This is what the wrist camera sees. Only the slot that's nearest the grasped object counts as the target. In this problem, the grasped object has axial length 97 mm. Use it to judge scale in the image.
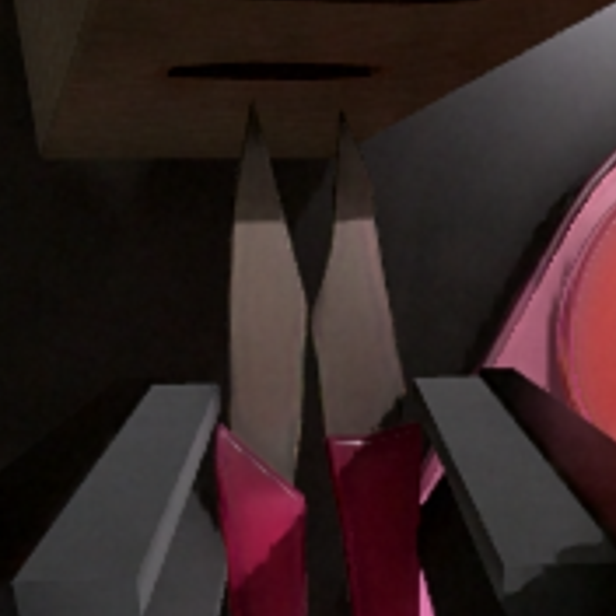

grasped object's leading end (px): (296, 100)
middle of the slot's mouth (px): (277, 71)
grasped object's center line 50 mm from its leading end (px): (327, 585)
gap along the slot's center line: 3.0 mm
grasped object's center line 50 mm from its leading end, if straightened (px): (330, 584)
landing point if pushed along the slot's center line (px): (294, 64)
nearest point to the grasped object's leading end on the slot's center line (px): (279, 106)
